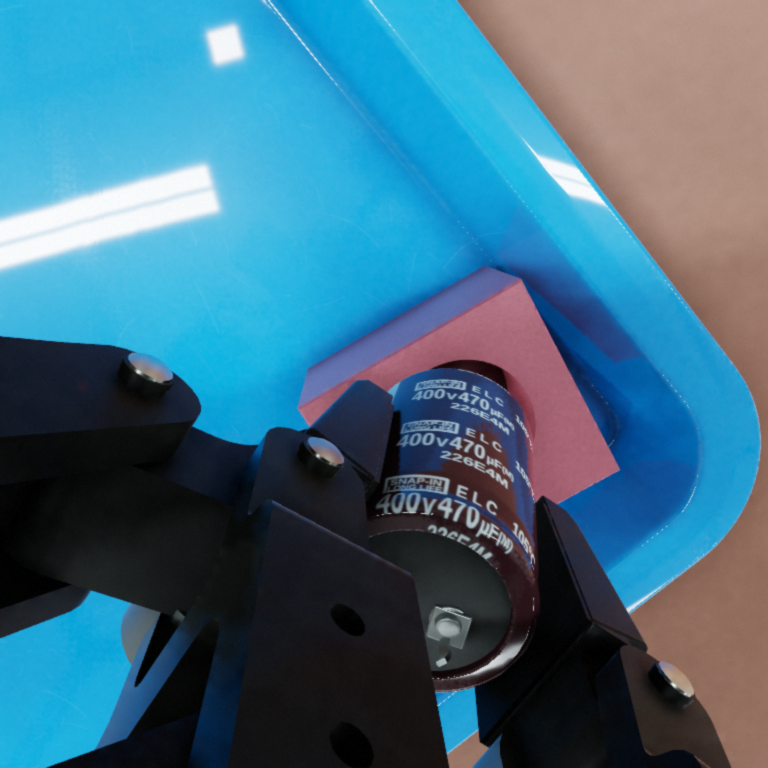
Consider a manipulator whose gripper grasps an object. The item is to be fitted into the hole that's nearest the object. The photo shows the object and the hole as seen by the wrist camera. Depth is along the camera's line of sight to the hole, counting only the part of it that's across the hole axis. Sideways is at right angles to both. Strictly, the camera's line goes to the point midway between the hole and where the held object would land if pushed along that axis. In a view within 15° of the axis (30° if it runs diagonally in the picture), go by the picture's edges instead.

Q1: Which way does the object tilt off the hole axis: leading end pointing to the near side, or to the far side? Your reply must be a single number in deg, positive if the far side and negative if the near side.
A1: -3
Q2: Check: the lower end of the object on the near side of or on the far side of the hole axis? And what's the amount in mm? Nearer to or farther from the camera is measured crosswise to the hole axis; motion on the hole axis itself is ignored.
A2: near side, 7 mm
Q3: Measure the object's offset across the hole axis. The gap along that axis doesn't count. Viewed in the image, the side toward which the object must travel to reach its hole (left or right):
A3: Right
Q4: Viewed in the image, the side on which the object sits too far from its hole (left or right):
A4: Left
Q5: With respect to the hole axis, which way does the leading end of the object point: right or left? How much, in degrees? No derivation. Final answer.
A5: right, 16°
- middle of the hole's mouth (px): [464, 430]
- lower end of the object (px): [449, 441]
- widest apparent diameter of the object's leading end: 163 px
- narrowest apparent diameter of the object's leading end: 142 px
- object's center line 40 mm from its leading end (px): [424, 576]
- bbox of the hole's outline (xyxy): [392, 359, 535, 497]
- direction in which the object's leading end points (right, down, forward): [0.18, -0.40, 0.90]
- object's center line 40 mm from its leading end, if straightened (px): [492, 536]
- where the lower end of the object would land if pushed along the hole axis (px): [436, 412]
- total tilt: 16°
